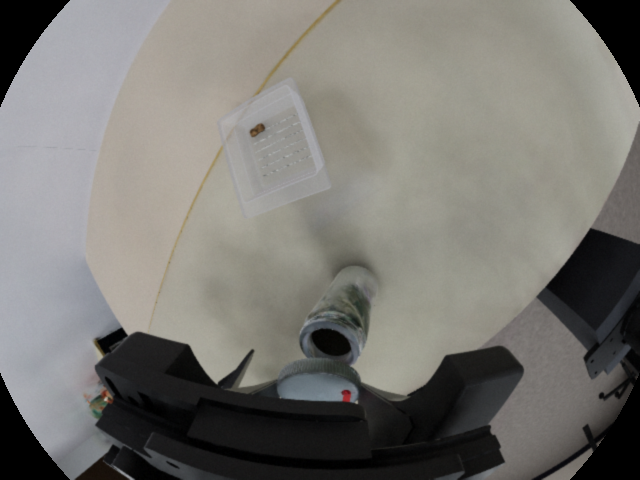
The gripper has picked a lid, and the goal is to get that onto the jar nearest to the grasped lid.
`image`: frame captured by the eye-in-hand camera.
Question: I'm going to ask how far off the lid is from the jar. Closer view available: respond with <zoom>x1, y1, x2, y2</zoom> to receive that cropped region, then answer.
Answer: <zoom>270, 300, 410, 440</zoom>
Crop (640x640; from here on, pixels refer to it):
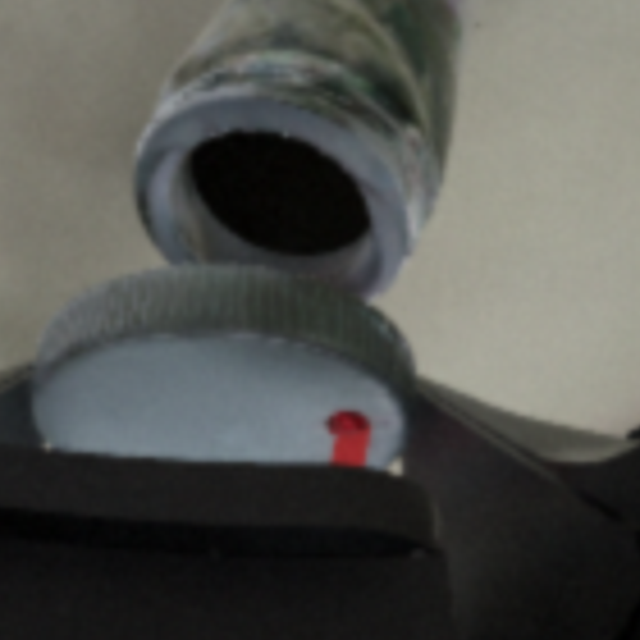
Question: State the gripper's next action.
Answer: Tilt the lid's rear end 17° left and 6° to the near side, pivoting on its leading end. Shift the lid 4.2 mm left and 8.7 mm to the near side. Then guide it straight on.
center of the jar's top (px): [267, 217]
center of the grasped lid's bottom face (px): [225, 372]
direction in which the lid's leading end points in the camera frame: [0.05, -0.39, 0.92]
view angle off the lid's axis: 57°
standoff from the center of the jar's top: 25.3 mm
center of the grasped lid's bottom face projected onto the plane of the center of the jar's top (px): [275, 264]
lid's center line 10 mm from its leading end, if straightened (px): [202, 421]
